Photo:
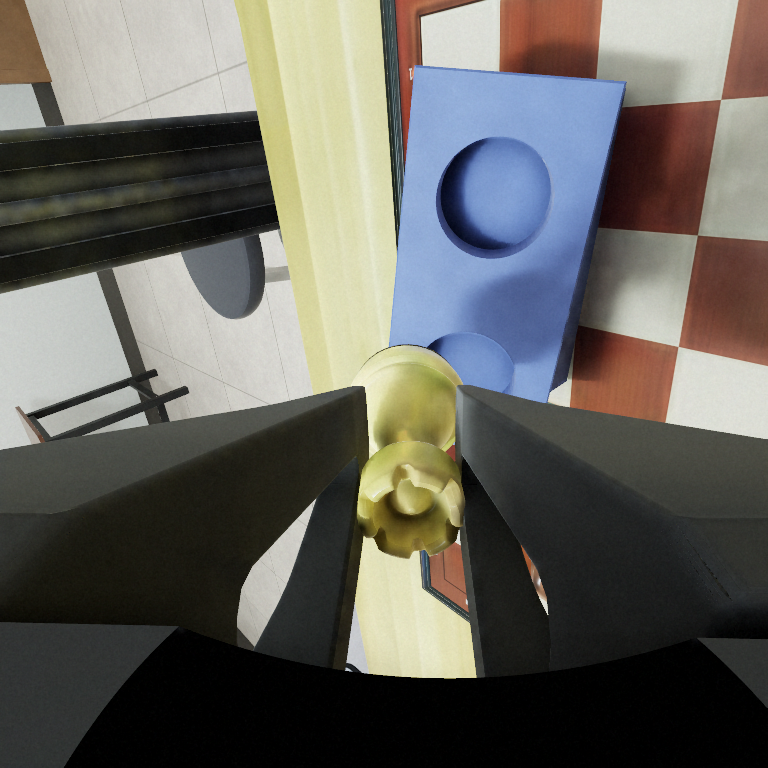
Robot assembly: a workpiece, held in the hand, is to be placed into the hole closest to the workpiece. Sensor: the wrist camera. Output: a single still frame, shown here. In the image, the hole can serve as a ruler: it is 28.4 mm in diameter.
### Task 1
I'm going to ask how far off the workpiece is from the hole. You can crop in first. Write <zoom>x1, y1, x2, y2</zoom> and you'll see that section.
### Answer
<zoom>270, 180, 670, 580</zoom>
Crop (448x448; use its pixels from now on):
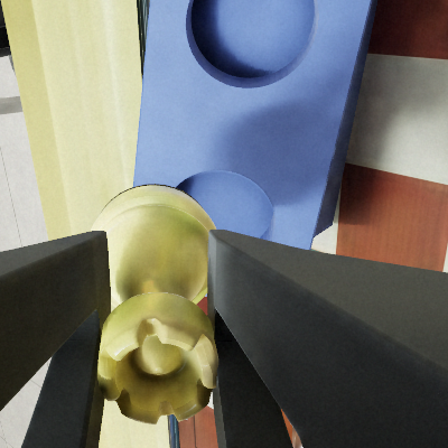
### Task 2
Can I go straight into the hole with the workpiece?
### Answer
No. Tilt the workpiece's back end 10° to the left, pivoting on its leading end. Move the workpiece 13.1 mm to the right and 9.9 mm away from the viewer. Then push it straight in.
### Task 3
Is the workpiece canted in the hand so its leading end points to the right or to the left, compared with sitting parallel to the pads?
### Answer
Left
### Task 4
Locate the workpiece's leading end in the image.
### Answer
x=152, y=238
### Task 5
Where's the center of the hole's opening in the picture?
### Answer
x=217, y=223
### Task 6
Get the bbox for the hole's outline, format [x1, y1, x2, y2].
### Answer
[162, 170, 274, 271]
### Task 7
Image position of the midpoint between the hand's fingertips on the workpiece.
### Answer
x=158, y=268
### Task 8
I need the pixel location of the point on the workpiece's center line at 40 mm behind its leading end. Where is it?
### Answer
x=158, y=370
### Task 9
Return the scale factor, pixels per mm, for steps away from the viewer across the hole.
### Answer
3.6
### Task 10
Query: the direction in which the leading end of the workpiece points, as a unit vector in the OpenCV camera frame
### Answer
[0.02, -0.43, 0.90]
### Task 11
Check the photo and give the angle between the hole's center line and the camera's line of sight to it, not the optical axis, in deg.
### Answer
25°
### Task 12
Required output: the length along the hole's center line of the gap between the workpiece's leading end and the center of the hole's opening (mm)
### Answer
35.9 mm
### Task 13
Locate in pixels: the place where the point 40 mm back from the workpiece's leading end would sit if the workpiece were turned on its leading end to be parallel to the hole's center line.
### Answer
x=107, y=366
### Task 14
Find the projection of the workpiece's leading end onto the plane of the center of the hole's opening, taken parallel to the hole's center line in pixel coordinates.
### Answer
x=175, y=175
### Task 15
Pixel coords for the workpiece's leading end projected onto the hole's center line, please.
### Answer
x=206, y=296
